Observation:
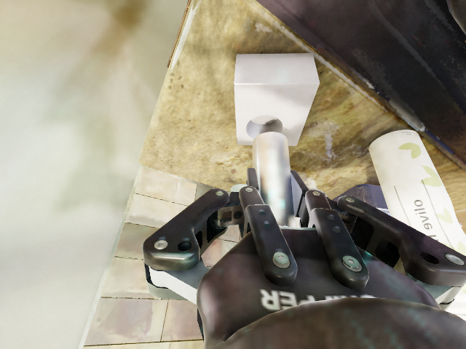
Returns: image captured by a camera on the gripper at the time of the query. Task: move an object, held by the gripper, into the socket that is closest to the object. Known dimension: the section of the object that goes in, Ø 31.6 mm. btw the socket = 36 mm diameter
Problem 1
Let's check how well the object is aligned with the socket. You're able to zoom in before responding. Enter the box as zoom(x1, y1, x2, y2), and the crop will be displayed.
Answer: zoom(180, 100, 340, 260)
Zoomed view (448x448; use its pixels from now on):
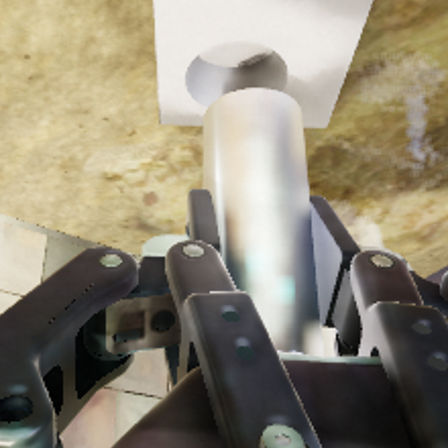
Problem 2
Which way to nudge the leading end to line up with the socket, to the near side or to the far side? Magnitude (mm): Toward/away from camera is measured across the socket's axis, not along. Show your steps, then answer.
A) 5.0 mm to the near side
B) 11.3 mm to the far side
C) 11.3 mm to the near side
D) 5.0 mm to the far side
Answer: Leading end at (251, 117), socket at (235, 79)
Gap along the axis ≈ 21.1 mm
Pushed straight in, it lands at (249, 68)
Its miss has a component of 10.0 px to the near side
Scale that way ≈ 2.01 px/mm
Offset = 10.0 / 2.01 = 5.0 mm
Final answer: D
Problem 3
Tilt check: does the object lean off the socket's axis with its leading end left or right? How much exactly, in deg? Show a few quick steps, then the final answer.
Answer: Leading end at (251, 117)
50 mm back along its center line: (257, 263)
If it were straight, that would be at (257, 258)
The difference has a component of 0.1 px left
At about 3.61 px/mm, that's 0.1 / 3.61 = 0.0 mm
Its tail end leans asin(0.0 / 50) = 0° that way
Final answer: 0°
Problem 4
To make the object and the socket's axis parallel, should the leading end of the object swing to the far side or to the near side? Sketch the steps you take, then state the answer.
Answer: If it were straight, the object would be seen about 51° from end-on
It's seen about 55° from end-on
Its tail end leans 55 - 51 = 4° to the far side, so its leading end points to the near side
Final answer: far side
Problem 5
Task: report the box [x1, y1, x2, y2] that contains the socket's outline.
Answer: [184, 41, 288, 112]
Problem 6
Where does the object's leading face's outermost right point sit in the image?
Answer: (301, 114)
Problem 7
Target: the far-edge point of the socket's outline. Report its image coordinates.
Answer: (237, 112)
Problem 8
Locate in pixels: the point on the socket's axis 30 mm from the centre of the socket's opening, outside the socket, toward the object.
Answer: (237, 149)
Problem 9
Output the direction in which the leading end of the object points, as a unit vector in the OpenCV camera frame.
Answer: [0.05, -0.90, 0.44]
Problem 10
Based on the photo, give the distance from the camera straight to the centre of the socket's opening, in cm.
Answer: 20.5 cm
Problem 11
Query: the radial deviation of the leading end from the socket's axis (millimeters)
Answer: 6.9 mm
